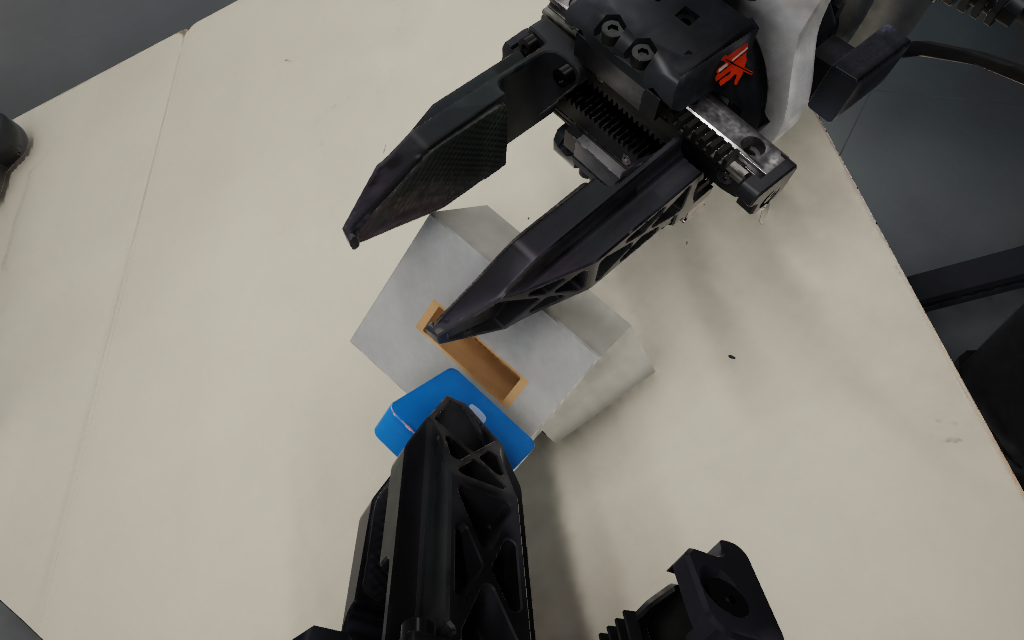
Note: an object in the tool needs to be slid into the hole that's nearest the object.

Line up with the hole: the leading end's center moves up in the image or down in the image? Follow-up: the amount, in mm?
up, 12.8 mm
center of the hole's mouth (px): (470, 353)
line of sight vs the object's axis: 36°
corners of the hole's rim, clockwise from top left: (439, 306), (521, 378), (502, 401), (422, 330)
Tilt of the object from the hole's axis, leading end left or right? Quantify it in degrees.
right, 4°
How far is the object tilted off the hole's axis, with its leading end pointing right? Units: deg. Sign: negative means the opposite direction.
4
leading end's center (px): (486, 414)
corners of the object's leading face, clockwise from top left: (453, 365), (537, 443), (519, 464), (438, 387)
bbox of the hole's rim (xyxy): [422, 306, 521, 401]
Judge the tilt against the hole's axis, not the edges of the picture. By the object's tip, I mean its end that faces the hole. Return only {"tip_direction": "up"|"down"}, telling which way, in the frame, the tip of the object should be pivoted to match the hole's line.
{"tip_direction": "down"}
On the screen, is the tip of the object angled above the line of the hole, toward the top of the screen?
Yes
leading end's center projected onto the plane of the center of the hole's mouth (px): (505, 398)
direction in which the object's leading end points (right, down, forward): [0.42, -0.24, 0.87]
